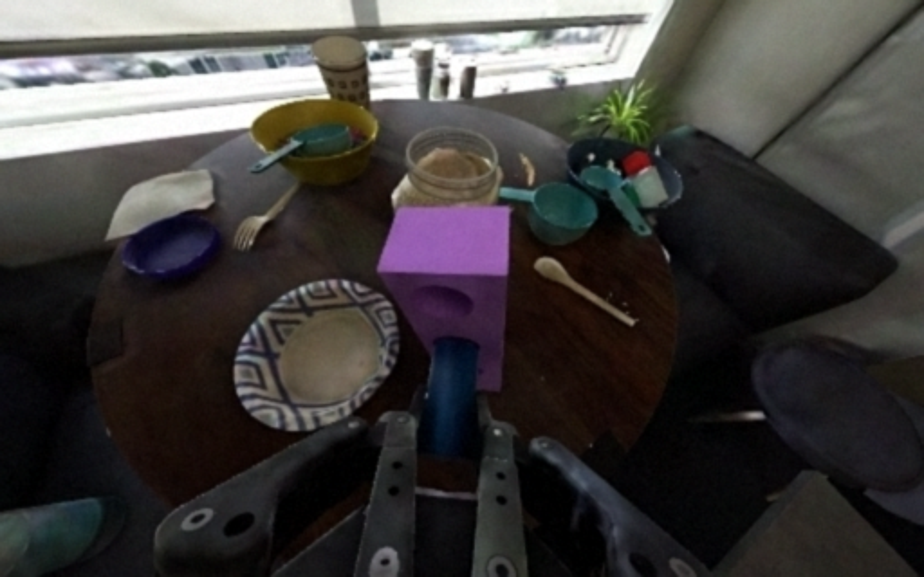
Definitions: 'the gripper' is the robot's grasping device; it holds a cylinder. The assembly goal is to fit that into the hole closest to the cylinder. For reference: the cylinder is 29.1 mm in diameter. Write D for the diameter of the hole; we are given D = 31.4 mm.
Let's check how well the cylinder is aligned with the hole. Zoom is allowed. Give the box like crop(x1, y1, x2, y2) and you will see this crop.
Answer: crop(360, 290, 570, 500)
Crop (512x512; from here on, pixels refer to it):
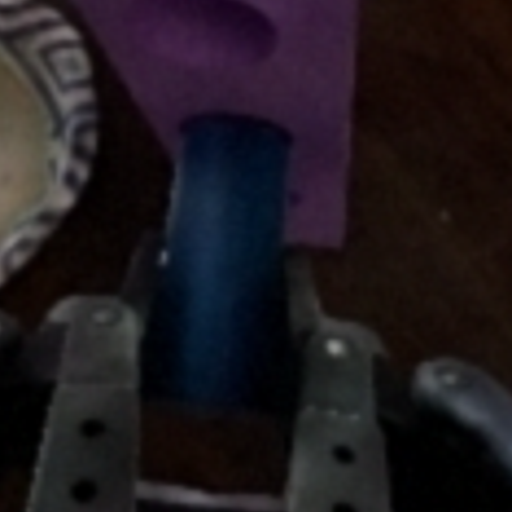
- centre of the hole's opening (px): (235, 135)
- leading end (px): (236, 145)
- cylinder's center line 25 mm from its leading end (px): (225, 241)
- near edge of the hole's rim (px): (238, 113)
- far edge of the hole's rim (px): (233, 154)
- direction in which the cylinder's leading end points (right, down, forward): [0.10, -0.78, 0.62]
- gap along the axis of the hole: 3.0 mm
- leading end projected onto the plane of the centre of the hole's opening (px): (237, 135)
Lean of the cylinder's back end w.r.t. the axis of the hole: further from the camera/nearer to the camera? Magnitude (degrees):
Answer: 6.5 deg nearer
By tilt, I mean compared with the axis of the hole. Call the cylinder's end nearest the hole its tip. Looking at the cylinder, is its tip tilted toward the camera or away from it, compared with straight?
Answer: away
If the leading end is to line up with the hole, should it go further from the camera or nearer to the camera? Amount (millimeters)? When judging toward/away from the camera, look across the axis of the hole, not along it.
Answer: Hard to tell from this view: probably between 3.0 mm nearer and 12.0 mm further. A closer look or another angle would help.
